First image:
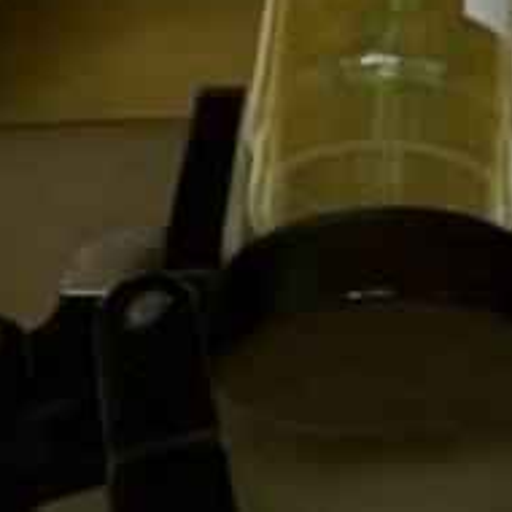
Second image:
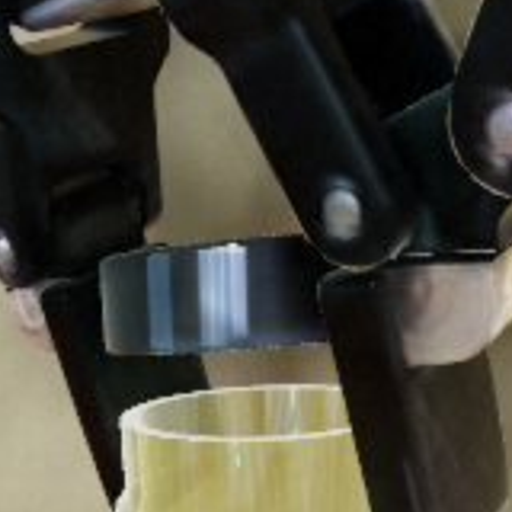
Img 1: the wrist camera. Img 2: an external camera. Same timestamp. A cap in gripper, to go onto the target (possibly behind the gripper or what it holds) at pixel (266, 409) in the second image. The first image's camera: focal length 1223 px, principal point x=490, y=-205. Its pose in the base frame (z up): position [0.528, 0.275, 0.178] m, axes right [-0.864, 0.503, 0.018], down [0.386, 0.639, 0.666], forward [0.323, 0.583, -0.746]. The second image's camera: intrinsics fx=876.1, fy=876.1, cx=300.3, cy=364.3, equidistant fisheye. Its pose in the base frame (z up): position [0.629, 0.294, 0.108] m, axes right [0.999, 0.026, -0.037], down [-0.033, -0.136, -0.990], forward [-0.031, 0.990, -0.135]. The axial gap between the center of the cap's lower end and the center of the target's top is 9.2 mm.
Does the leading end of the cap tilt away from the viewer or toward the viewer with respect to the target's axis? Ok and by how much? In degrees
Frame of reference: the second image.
3° toward
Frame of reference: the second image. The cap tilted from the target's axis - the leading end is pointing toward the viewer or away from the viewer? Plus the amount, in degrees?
3° toward
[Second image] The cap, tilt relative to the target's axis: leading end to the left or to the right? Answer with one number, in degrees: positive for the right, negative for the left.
2
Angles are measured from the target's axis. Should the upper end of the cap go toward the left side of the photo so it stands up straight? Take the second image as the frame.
No
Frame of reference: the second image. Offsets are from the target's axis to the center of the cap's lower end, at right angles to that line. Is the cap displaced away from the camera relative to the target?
Yes
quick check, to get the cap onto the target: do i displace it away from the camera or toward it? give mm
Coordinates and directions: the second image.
toward the camera, 2 mm
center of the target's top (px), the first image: x=383, y=214
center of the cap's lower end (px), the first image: x=380, y=283
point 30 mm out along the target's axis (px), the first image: x=371, y=435
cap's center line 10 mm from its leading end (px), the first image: x=381, y=357
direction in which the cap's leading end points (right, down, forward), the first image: [-0.08, -0.68, 0.73]
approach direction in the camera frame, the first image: [-0.02, -0.67, 0.75]
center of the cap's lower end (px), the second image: x=272, y=337
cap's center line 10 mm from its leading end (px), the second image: x=267, y=262
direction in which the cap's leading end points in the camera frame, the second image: [0.07, 0.99, 0.08]
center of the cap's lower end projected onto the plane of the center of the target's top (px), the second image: x=275, y=406
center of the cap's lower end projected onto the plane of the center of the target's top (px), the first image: x=383, y=222
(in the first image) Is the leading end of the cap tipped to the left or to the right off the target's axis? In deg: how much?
4° left
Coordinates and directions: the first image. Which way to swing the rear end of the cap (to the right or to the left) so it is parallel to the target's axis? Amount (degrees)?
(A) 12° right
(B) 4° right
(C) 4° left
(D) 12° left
C
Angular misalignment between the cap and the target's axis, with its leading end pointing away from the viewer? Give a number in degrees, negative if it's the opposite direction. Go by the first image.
-1
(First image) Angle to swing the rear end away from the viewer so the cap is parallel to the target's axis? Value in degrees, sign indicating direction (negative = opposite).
-1
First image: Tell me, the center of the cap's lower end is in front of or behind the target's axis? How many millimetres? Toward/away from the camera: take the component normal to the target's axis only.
2 mm behind
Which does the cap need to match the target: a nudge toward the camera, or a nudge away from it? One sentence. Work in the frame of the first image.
It needs a nudge toward the camera.
